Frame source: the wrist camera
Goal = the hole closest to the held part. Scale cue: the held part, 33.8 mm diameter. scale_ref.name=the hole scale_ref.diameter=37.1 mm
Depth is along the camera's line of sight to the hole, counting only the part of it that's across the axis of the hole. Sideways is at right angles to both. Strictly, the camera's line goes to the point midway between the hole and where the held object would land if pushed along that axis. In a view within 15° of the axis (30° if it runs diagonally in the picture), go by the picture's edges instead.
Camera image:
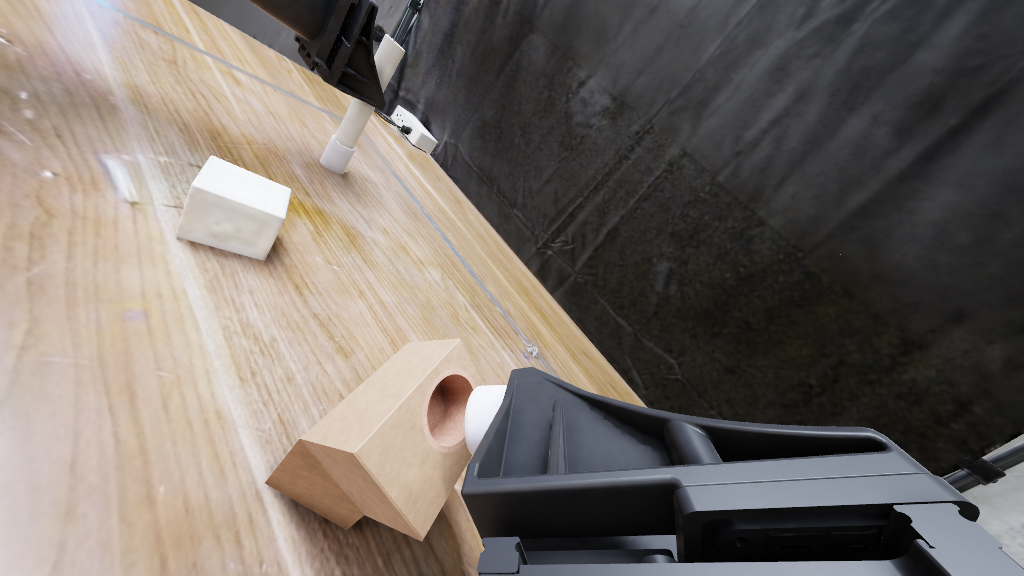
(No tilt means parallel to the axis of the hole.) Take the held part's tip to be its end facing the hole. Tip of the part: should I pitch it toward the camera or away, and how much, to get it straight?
Away, 15°

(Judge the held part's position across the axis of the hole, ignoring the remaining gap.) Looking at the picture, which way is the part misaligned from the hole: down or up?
Down

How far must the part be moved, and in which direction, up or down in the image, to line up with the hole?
4.1 mm up

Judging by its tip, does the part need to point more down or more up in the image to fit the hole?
up

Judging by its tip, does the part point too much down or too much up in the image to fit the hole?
down
